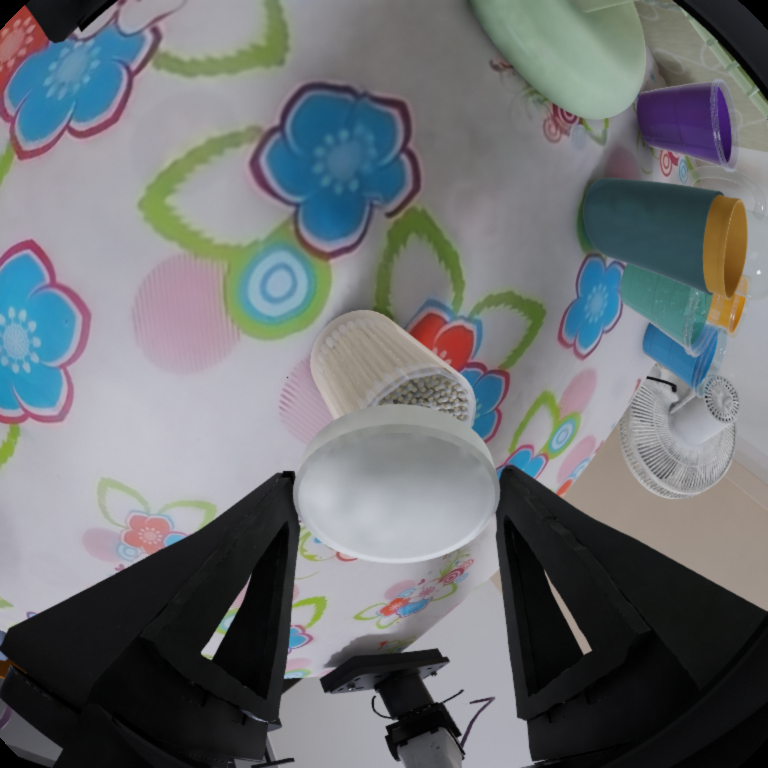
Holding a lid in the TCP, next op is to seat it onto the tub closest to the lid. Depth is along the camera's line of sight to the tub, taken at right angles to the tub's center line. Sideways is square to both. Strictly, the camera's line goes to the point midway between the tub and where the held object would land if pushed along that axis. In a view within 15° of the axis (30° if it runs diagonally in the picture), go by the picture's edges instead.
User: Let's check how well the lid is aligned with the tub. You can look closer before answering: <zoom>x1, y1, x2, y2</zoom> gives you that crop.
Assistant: <zoom>100, 280, 570, 750</zoom>
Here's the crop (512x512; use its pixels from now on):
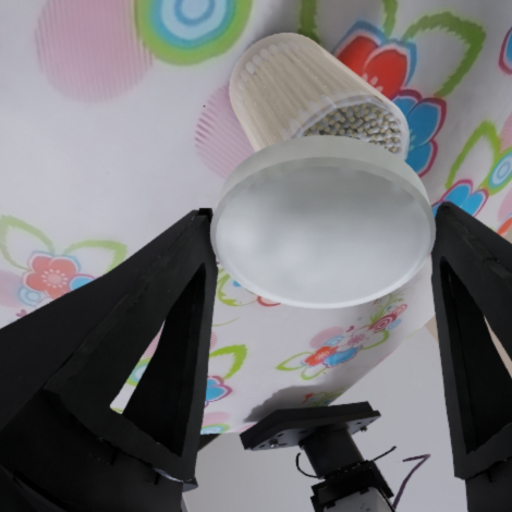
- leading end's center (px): (323, 224)
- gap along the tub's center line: 32.0 mm
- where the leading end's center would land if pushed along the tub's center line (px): (281, 158)
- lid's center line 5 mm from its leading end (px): (324, 239)
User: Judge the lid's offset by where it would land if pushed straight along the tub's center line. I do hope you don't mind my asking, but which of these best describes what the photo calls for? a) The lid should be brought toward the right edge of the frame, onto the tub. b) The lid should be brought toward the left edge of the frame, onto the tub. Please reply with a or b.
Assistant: a
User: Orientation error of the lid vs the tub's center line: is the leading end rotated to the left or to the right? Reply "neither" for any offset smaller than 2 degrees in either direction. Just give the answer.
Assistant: right
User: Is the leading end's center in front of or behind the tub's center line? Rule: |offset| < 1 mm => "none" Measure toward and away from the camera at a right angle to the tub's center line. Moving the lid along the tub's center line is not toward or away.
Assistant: in front
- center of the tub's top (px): (348, 164)
